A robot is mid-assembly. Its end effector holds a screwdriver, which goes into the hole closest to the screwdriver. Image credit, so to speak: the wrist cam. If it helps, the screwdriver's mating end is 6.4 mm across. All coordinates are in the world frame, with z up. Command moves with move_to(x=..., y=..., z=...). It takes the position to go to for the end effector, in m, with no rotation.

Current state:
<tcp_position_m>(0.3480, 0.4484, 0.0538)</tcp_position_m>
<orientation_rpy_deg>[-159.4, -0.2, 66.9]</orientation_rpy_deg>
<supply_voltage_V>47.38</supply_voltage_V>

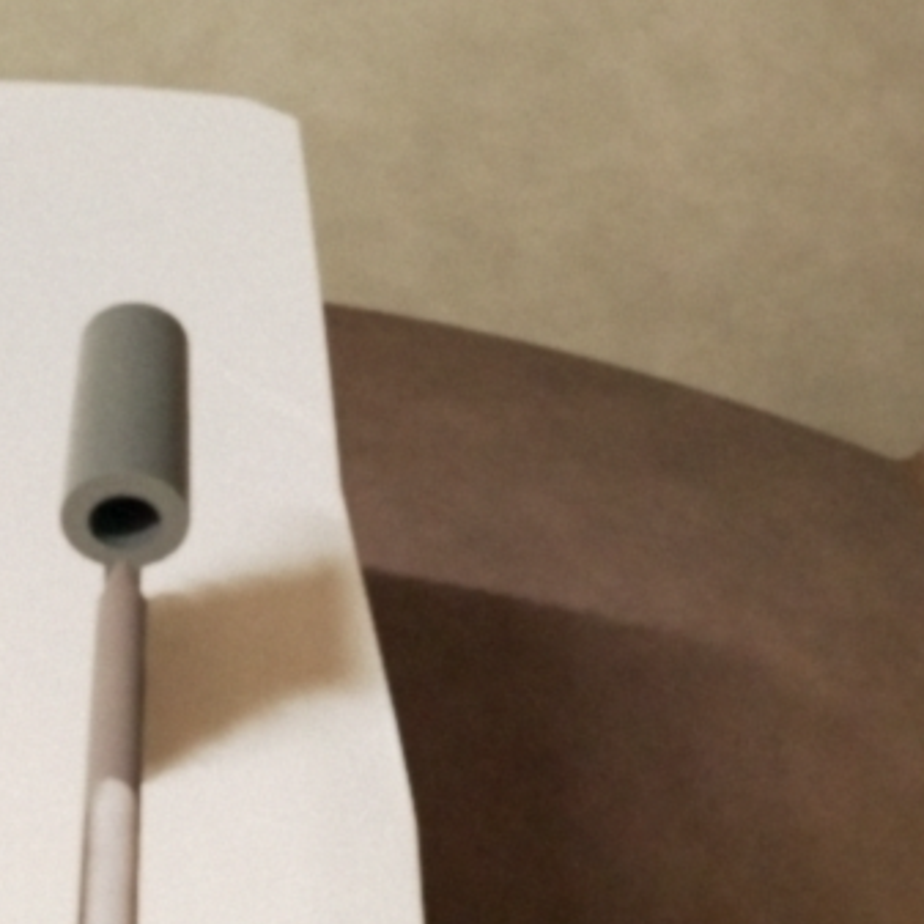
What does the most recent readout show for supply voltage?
47.38 V
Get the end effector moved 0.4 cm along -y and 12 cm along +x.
move_to(x=0.4680, y=0.4444, z=0.0538)
